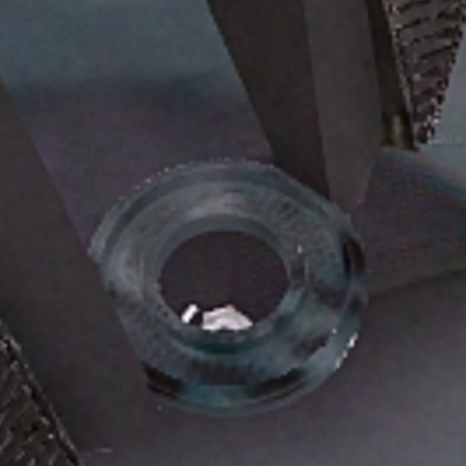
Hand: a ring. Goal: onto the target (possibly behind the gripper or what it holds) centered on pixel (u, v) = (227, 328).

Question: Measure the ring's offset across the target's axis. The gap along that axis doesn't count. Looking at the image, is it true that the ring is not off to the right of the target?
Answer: Yes
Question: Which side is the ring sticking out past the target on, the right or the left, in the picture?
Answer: left
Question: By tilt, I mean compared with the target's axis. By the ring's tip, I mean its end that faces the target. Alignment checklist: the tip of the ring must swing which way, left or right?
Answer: left
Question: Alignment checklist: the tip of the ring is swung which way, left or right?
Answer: right
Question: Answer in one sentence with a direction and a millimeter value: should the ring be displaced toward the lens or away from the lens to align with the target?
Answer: It should be displaced 2 mm toward the lens.
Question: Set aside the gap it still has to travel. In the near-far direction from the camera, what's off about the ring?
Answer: It's too far from the camera.
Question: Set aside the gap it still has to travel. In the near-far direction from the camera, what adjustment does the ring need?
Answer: Move it nearer the camera.
